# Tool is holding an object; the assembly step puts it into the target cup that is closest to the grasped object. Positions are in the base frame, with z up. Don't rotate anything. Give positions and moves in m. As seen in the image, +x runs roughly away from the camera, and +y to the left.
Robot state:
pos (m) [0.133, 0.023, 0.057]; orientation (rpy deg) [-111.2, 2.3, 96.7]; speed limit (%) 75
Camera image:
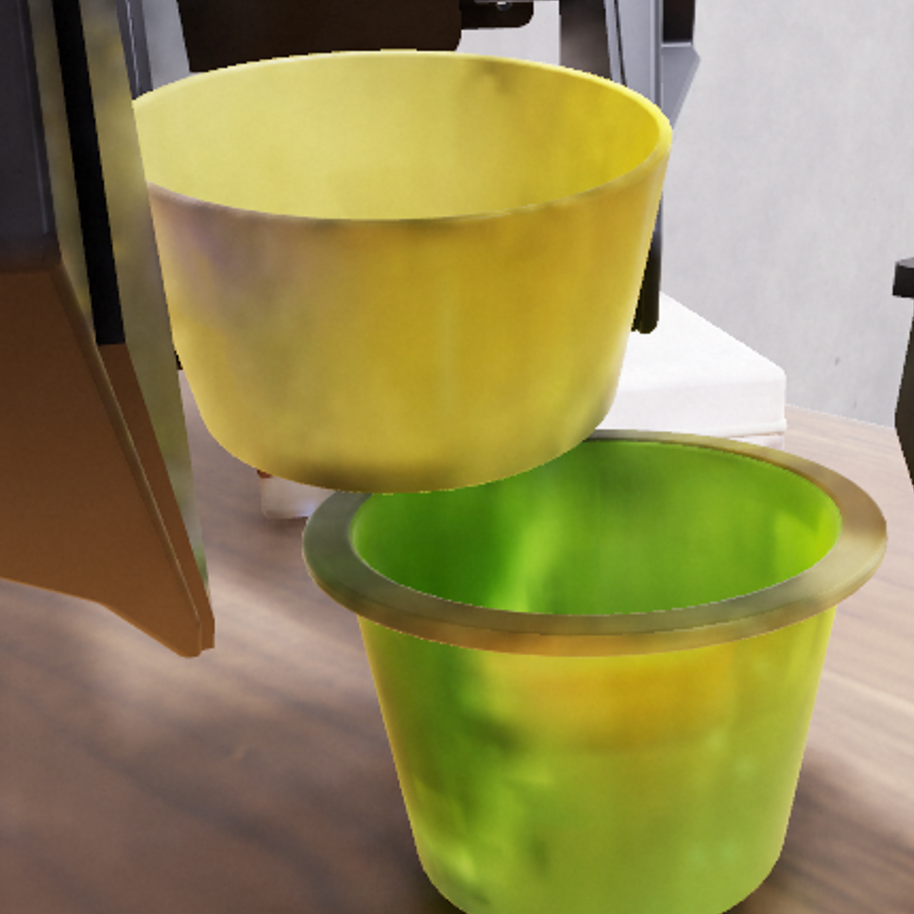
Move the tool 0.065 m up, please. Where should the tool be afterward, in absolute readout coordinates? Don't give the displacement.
[0.133, 0.023, 0.122]

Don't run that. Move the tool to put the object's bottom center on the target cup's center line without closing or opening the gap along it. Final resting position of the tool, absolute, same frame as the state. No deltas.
[0.119, 0.005, 0.057]
